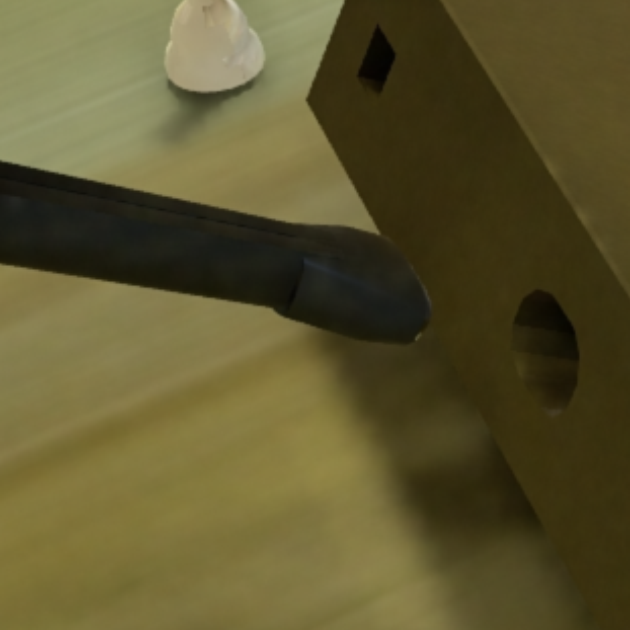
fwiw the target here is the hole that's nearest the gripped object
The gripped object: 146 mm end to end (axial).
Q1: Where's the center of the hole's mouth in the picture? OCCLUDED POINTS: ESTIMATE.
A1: [545, 350]
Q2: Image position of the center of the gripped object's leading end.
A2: [411, 293]
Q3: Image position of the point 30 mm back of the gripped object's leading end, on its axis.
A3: [102, 237]
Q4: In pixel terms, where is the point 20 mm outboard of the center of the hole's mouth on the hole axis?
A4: [352, 320]
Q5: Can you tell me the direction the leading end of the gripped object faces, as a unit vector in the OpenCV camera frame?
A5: [0.84, 0.10, 0.54]
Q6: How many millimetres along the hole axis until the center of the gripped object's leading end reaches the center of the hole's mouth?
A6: 14.9 mm
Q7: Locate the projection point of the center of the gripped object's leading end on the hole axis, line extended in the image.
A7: [403, 328]
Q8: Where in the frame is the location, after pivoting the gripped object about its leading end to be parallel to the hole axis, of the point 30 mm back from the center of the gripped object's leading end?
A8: [100, 243]
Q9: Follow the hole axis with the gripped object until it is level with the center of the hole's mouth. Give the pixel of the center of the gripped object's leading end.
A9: [554, 316]
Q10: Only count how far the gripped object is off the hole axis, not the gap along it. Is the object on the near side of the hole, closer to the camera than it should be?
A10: Yes
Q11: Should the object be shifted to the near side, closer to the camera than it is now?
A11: No
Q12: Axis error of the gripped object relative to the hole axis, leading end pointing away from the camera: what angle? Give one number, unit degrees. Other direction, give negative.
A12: 1
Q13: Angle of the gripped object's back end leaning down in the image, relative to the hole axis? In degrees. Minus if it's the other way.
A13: -1
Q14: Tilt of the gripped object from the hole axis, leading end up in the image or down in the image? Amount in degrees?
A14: Down, 1 degree
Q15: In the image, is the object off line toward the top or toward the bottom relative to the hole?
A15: Toward the top
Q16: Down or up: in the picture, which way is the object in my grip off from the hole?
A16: up
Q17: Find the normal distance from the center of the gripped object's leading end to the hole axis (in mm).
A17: 3.3 mm
